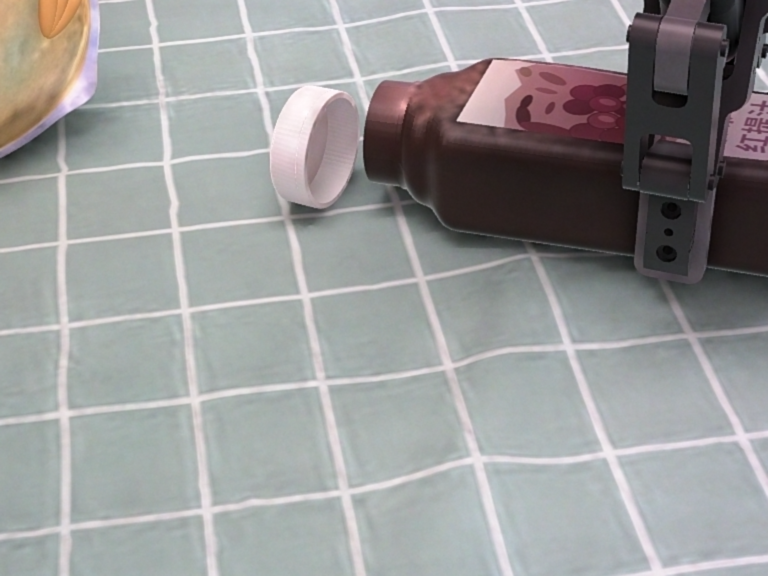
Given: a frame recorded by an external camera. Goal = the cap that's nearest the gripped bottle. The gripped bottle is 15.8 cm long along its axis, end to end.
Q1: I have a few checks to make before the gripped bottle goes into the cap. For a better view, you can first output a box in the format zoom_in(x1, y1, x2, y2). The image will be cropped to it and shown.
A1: zoom_in(240, 0, 690, 450)
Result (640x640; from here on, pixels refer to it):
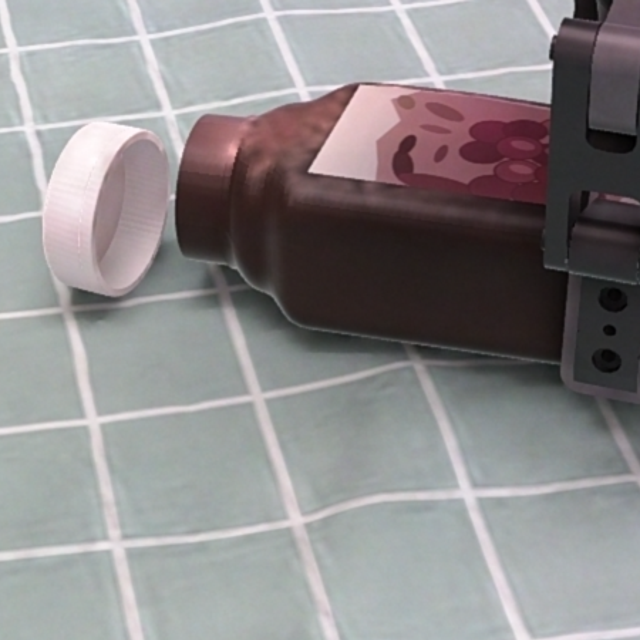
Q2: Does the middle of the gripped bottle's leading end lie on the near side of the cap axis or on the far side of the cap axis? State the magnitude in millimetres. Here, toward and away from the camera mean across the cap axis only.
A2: far side, 10.3 mm
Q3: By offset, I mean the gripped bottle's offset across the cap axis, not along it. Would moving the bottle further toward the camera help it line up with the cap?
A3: Yes
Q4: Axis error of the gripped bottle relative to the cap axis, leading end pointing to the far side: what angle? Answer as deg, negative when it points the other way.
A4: -6
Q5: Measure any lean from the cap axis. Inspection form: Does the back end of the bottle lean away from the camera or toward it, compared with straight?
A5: The back end leans 6° away from the camera.
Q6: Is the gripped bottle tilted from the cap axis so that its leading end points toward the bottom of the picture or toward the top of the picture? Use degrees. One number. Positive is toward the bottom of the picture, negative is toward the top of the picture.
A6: 5
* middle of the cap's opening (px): (131, 214)
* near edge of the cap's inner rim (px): (98, 207)
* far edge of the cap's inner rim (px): (163, 220)
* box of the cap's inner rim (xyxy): [95, 138, 167, 288]
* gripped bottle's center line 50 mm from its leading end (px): (398, 212)
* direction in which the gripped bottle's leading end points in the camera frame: [-0.94, -0.15, 0.30]
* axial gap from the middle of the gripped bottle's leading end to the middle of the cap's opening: 11.2 mm
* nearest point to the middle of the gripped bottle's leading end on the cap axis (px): (173, 223)
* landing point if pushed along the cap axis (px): (158, 177)
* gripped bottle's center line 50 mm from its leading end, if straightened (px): (389, 228)
